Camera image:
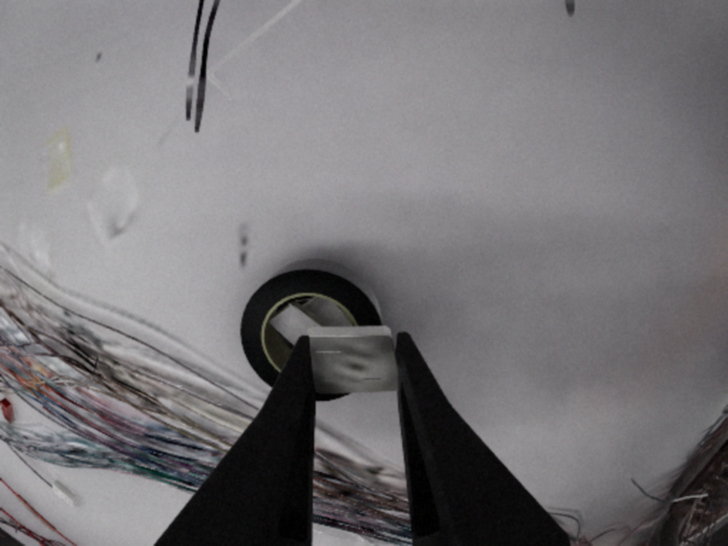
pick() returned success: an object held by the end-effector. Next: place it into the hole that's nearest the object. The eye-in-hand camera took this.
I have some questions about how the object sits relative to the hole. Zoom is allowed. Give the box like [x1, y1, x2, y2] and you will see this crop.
[210, 140, 570, 500]
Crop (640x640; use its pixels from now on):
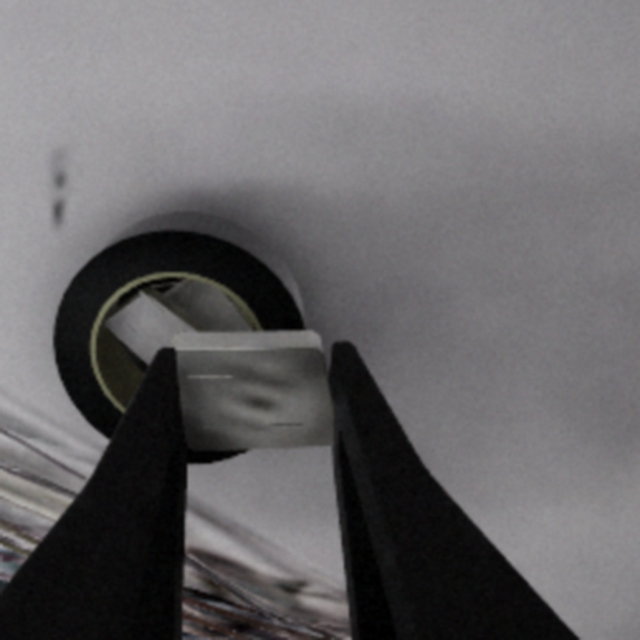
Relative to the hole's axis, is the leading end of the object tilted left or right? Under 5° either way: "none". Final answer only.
none
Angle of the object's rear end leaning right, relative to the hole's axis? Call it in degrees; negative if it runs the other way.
1
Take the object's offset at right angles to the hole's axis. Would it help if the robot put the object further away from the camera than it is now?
Yes
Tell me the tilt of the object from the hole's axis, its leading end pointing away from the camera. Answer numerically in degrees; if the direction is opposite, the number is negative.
1
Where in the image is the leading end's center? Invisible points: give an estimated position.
(257, 379)
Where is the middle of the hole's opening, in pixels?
(177, 358)
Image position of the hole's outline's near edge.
(189, 278)
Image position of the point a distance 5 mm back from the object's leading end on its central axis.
(257, 391)
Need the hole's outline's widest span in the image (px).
169 px
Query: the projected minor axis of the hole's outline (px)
150 px
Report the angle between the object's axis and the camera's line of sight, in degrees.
26°
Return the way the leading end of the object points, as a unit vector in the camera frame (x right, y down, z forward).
[-0.03, -0.22, 0.97]
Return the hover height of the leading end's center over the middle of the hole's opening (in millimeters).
19 mm
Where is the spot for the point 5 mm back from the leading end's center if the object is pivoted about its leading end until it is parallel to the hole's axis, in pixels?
(256, 392)
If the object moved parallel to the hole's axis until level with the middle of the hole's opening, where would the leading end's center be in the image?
(258, 339)
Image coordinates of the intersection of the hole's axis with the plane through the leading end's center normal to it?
(164, 400)
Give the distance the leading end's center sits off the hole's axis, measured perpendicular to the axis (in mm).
18 mm
